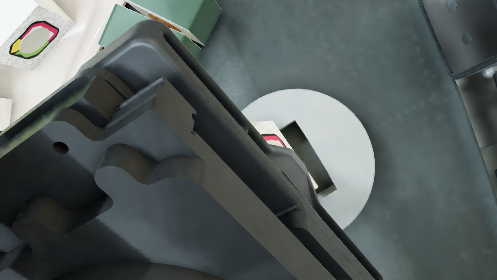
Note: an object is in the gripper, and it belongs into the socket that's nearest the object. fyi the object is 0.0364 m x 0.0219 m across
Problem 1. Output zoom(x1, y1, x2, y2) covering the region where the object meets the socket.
zoom(210, 60, 400, 250)
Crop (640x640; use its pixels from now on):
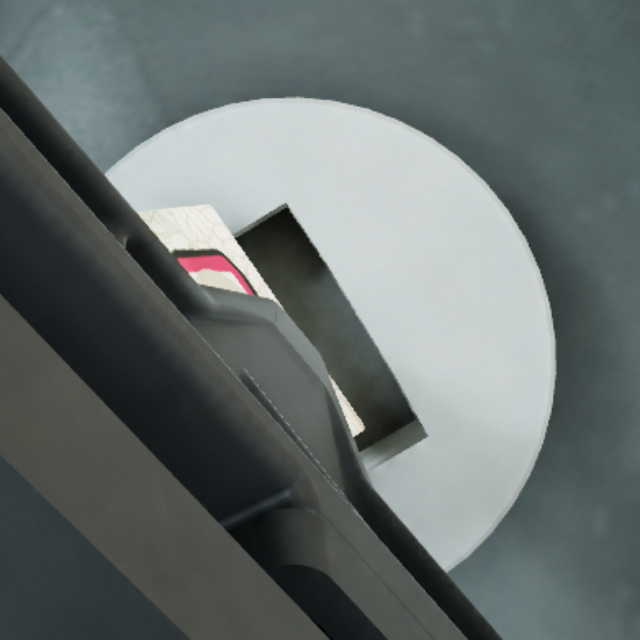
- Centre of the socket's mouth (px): [287, 360]
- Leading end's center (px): [226, 358]
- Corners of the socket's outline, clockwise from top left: [145, 287], [288, 200], [431, 435], [285, 519]
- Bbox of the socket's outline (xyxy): [145, 200, 431, 519]
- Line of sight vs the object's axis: 20 degrees
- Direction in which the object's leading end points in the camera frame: [0.38, -0.07, 0.92]
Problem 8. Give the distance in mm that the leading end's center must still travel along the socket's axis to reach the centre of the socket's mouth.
Can't tell exactly when looking along the axis: about 0 to 16 mm. A look from the side would help.
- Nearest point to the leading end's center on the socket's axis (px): [286, 363]
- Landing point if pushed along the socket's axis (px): [229, 355]
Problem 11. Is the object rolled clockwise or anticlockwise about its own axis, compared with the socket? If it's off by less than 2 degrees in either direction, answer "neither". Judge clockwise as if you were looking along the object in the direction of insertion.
Anticlockwise
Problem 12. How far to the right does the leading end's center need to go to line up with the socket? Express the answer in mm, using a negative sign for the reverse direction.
8.1
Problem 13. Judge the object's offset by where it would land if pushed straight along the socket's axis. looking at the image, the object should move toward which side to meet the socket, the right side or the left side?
the right side
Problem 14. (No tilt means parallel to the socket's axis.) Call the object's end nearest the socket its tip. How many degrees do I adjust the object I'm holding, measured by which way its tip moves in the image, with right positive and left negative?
-16°
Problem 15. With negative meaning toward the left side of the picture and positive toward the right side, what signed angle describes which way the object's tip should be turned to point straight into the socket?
-16°
